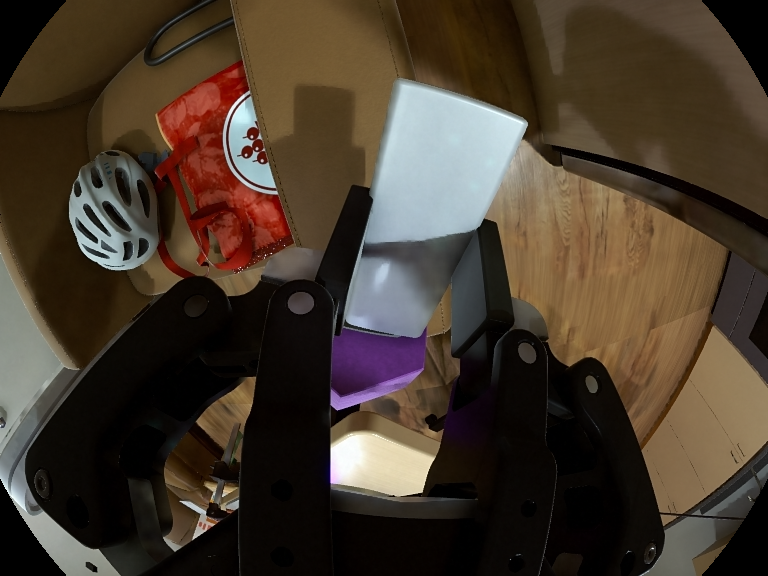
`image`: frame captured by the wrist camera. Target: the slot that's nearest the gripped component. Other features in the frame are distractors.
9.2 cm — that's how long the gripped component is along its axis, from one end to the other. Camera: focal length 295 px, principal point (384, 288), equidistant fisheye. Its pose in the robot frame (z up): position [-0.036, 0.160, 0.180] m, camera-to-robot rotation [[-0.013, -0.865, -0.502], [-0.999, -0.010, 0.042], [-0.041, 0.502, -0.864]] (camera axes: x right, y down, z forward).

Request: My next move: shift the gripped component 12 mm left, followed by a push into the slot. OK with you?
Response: Not yet. Tilt the gripped component's back end 7° towards the camera, pivoting on its leading end. Then make that move, and slide it straight in.
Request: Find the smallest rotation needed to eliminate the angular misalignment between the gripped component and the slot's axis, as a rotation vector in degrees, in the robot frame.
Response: [-2, -7, 0]
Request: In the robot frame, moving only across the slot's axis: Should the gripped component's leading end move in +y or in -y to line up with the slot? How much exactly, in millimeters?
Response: +y, 11 mm
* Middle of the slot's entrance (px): (357, 315)
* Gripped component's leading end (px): (383, 325)
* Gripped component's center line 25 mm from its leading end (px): (397, 287)
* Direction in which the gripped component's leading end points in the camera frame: [-0.20, 0.64, 0.74]
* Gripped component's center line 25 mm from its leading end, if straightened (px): (397, 294)
